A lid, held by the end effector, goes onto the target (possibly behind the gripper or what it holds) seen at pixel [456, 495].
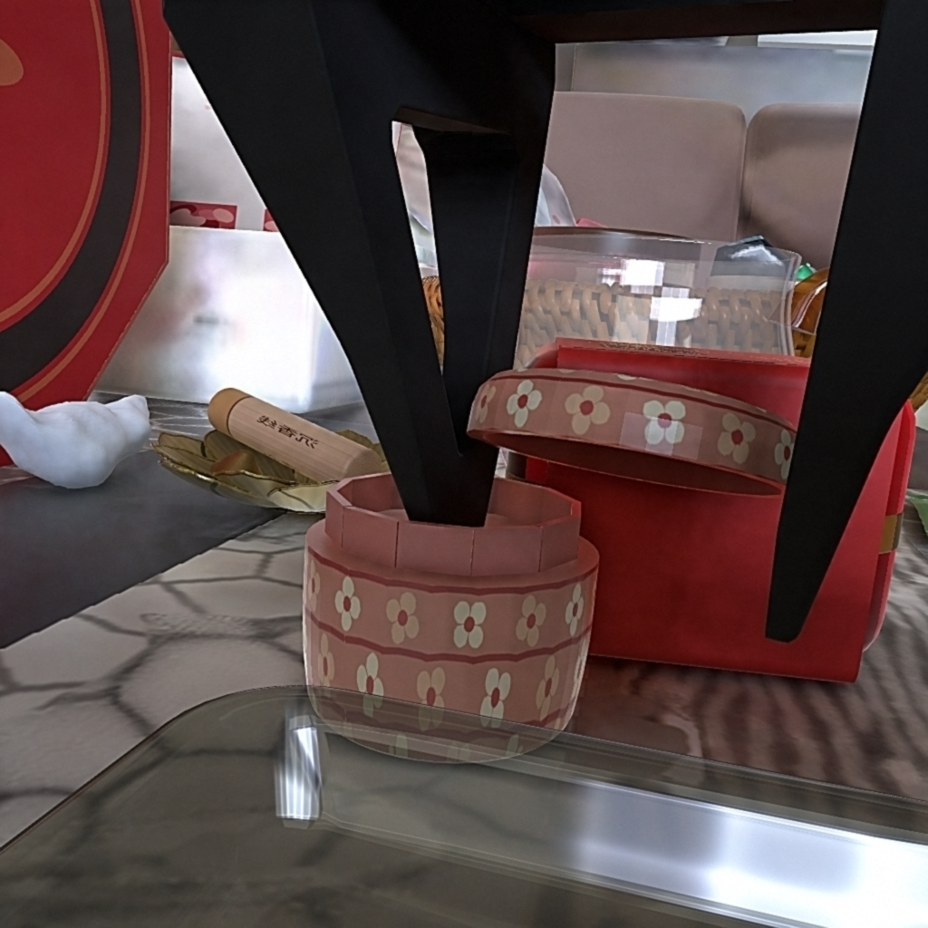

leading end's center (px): [627, 465]
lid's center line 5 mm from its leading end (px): [634, 430]
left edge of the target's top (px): [331, 483]
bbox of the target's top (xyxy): [328, 471, 582, 528]
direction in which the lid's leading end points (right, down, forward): [-0.20, 0.98, -0.05]
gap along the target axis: 8.9 mm
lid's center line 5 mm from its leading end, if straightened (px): [631, 429]
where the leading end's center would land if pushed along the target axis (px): [620, 528]
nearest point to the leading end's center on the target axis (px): [460, 438]
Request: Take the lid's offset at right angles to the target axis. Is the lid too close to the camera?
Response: Yes.
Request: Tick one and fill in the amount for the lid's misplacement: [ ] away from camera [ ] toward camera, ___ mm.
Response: Toward camera, 10.8 mm
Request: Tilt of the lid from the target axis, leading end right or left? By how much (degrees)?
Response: left, 6°
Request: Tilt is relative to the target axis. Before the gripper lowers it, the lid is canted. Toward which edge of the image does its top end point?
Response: Right
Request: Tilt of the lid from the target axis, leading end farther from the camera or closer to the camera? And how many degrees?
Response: closer, 14°
